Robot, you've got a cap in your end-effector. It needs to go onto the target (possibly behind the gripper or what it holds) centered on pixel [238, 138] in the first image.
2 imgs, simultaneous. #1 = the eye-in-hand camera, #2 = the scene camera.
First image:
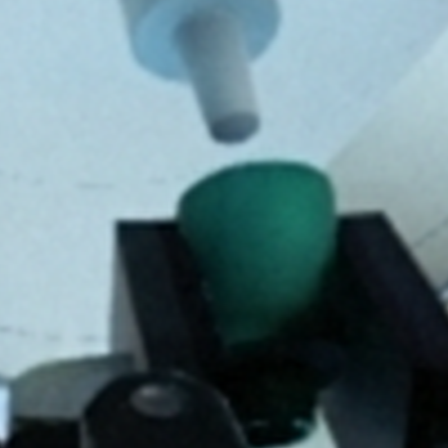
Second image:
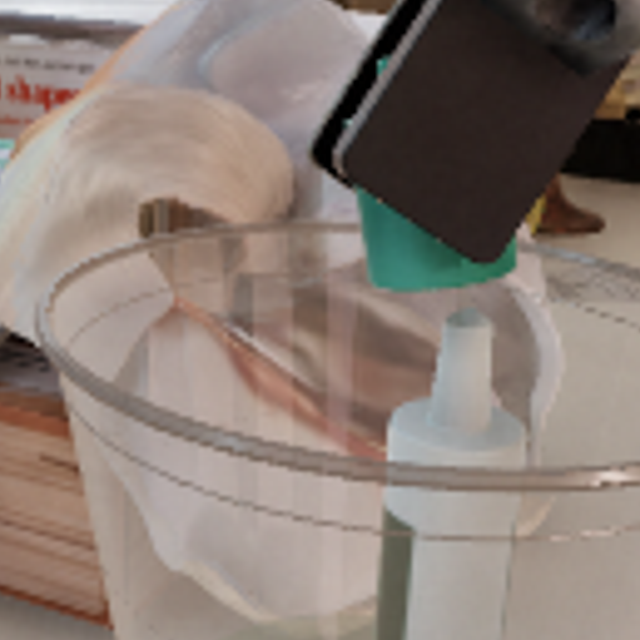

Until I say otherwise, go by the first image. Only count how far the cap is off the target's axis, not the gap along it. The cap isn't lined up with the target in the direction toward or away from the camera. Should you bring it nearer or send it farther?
Nearer

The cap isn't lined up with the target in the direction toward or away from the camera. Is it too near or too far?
Too far

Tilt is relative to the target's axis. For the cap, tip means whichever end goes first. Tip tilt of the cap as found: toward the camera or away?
As found, the tip is tilted 7° toward the camera.

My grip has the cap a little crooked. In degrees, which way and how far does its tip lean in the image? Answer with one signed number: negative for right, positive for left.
-12°
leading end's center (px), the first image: (253, 194)
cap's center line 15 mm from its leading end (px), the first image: (261, 322)
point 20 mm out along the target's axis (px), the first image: (285, 290)
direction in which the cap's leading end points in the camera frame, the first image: [0.03, -0.81, 0.58]
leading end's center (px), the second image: (443, 278)
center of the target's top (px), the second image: (470, 310)
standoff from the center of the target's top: 4.6 mm
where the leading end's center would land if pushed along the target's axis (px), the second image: (439, 312)
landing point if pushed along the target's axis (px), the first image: (243, 162)
